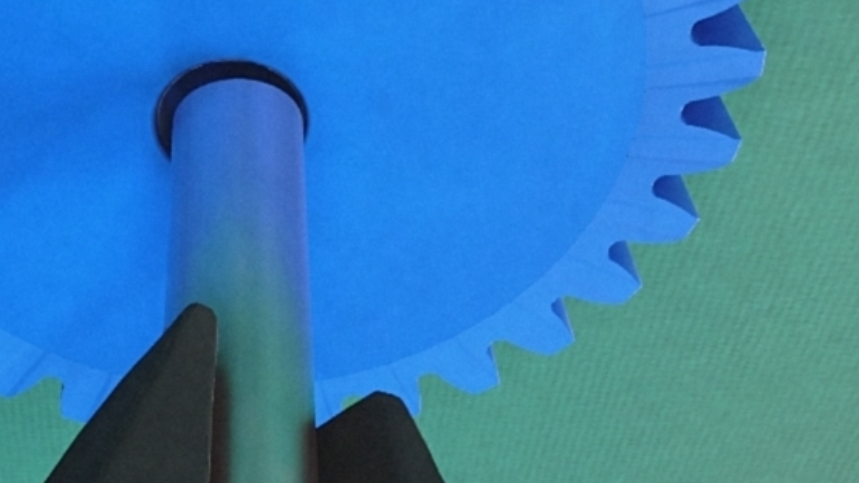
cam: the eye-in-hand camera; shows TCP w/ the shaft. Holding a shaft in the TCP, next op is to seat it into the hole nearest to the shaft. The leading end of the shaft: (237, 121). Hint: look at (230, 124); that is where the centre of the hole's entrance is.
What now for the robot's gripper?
Tilt the shaft's tail end 9 degrees toward the viewer, pivoting on its leading end. Move the shaft 0.7 mm to the left and 1.7 mm away from the viewer. Then guide it straight in.
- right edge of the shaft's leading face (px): (302, 121)
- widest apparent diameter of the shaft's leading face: 129 px
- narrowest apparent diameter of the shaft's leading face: 88 px
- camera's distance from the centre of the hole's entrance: 12.1 cm
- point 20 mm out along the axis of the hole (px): (232, 269)
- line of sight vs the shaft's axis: 47 degrees
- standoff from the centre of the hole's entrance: 1.9 mm
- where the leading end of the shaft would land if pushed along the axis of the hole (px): (237, 109)
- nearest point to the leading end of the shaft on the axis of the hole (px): (230, 136)
